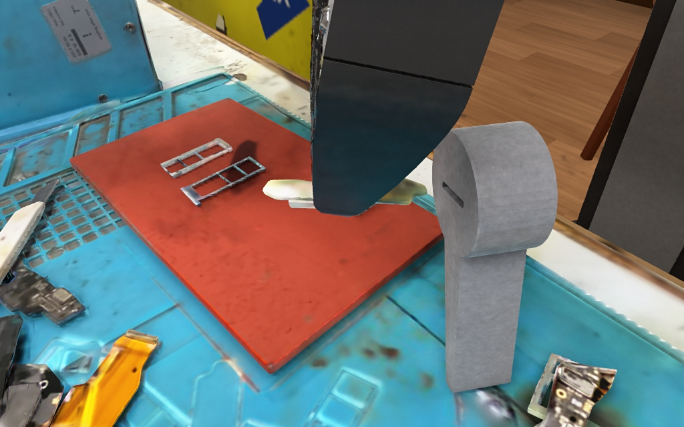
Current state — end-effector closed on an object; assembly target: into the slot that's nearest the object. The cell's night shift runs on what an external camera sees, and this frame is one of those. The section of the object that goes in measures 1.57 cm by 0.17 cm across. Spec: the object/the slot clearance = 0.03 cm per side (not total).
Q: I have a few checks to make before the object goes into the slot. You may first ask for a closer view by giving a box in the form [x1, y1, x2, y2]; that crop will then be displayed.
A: [210, 0, 510, 300]
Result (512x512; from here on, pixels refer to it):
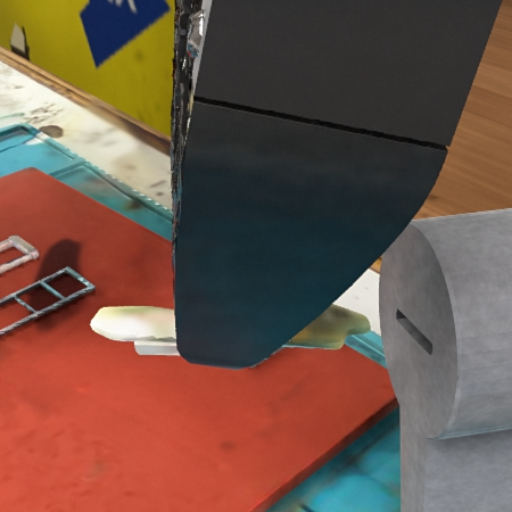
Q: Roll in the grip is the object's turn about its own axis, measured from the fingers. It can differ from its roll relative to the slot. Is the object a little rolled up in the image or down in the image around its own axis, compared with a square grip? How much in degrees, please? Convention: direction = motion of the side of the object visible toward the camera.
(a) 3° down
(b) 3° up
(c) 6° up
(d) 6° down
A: b
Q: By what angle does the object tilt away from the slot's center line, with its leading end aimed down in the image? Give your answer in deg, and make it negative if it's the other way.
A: 5
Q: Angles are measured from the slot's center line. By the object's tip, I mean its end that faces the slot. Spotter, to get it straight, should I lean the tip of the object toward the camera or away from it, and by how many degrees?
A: Toward the camera, 4°
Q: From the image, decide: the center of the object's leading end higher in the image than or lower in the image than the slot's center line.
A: Higher
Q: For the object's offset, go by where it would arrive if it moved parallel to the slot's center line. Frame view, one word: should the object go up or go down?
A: down
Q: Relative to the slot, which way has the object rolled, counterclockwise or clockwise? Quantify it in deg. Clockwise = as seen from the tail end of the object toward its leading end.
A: 8° clockwise
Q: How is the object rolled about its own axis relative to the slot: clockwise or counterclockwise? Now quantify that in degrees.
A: 8° clockwise
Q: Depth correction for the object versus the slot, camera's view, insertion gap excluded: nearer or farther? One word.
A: nearer
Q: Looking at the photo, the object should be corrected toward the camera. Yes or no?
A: Yes
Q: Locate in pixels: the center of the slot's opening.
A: [413, 331]
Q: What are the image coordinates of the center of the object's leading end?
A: [369, 322]
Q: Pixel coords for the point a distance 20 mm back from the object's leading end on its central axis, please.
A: [251, 326]
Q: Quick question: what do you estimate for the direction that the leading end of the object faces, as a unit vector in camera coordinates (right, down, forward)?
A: [0.98, -0.04, 0.19]
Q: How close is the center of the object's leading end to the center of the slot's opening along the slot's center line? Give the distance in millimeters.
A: 6 mm
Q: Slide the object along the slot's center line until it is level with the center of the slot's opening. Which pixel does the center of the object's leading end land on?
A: [404, 318]
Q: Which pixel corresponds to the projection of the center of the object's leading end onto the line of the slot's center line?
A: [378, 336]
